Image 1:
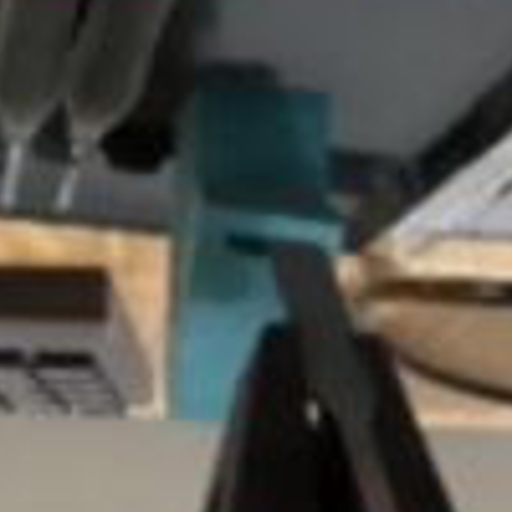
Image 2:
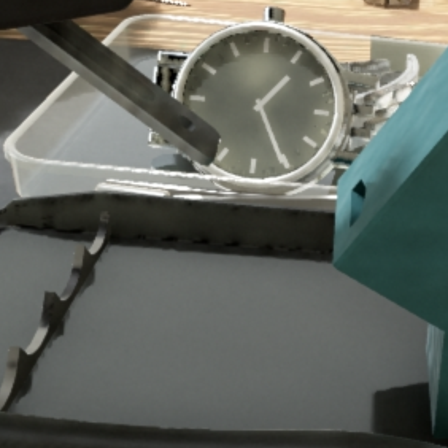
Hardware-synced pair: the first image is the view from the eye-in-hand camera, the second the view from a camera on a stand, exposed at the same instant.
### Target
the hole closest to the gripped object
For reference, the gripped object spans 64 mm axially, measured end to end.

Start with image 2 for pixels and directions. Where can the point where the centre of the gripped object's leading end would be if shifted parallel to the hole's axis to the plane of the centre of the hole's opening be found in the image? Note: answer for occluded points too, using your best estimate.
[332, 221]
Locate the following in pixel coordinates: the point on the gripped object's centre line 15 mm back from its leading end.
[92, 59]
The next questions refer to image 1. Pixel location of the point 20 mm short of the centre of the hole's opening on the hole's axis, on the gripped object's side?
[274, 297]
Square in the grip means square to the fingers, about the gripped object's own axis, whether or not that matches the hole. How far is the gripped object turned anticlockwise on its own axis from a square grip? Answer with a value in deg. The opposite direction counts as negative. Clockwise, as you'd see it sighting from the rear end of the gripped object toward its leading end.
0
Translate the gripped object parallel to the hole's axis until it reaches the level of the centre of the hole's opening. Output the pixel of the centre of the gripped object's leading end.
[280, 211]
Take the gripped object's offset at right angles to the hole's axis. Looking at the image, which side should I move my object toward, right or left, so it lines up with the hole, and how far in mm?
Left, 4 mm
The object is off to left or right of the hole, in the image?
Right
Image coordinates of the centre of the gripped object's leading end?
[295, 244]
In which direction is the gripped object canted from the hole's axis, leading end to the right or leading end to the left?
right
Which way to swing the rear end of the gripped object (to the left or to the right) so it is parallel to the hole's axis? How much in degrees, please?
right, 3°
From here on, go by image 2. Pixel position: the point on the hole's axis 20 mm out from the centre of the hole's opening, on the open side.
[195, 98]
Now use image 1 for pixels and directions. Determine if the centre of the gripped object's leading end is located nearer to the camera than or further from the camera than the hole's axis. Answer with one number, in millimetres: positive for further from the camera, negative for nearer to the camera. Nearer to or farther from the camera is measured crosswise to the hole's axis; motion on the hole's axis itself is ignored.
-3
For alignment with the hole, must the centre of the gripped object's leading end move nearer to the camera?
no
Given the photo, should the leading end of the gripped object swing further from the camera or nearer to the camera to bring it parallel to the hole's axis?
further
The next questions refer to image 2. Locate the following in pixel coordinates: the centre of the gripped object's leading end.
[215, 151]
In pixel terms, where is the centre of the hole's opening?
[358, 199]
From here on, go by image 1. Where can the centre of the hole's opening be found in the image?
[256, 247]
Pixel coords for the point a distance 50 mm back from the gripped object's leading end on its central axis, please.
[370, 486]
